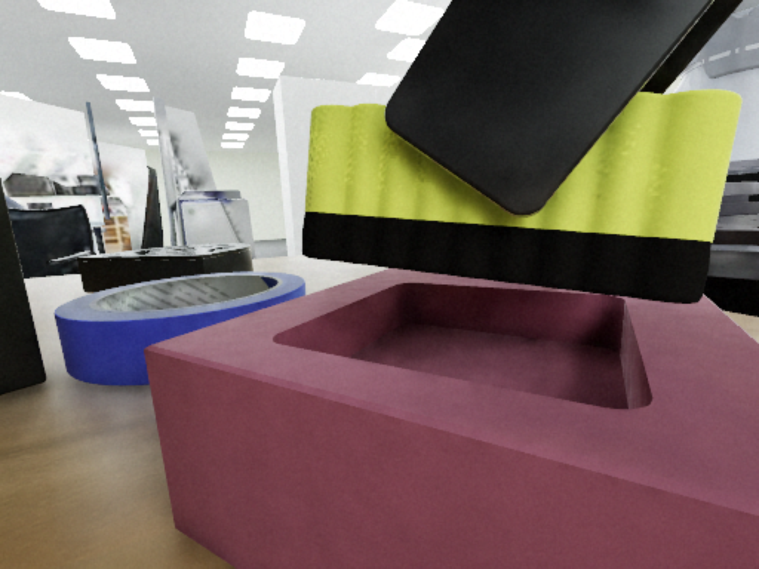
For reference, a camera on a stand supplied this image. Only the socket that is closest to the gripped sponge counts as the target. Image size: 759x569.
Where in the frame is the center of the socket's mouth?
(466, 315)
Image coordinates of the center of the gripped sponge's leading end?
(482, 267)
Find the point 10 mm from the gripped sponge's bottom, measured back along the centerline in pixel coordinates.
(489, 213)
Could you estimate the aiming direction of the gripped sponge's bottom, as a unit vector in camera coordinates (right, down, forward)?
[-0.09, 0.99, 0.13]
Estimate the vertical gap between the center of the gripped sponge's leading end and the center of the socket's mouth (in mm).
10.1
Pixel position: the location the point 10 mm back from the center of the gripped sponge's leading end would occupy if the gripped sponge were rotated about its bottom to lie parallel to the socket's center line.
(482, 213)
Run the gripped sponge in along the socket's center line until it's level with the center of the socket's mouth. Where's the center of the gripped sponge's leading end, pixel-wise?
(481, 319)
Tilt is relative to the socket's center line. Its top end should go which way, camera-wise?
Toward the camera.
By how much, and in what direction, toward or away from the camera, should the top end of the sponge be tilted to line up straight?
5° toward the camera
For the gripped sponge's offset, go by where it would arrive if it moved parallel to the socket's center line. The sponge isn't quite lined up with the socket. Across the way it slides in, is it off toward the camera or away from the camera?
toward
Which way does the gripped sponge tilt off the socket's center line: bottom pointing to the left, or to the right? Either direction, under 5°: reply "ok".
Left
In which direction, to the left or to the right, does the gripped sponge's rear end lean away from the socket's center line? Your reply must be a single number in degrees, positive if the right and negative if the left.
+7
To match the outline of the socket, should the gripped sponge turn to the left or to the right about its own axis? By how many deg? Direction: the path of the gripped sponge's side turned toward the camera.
9° left
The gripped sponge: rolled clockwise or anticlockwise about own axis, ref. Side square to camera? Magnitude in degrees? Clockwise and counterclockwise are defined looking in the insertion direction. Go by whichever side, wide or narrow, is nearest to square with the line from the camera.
5° clockwise
